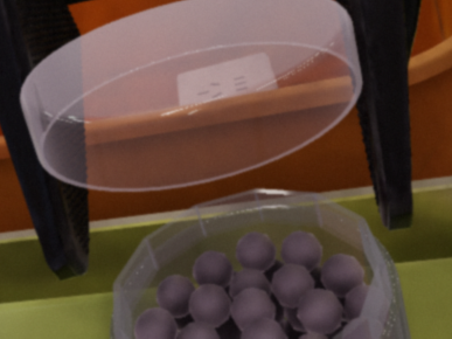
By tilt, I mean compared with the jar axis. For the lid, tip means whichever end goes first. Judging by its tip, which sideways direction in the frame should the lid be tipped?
Right

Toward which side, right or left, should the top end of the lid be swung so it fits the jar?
left

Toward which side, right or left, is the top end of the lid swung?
right

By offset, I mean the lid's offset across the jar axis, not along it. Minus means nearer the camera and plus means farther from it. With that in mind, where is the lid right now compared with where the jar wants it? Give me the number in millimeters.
+7.0 mm

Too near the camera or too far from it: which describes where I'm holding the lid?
Too far from it.

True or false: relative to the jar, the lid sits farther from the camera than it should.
True

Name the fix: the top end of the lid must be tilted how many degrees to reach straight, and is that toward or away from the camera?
6 degrees toward the camera
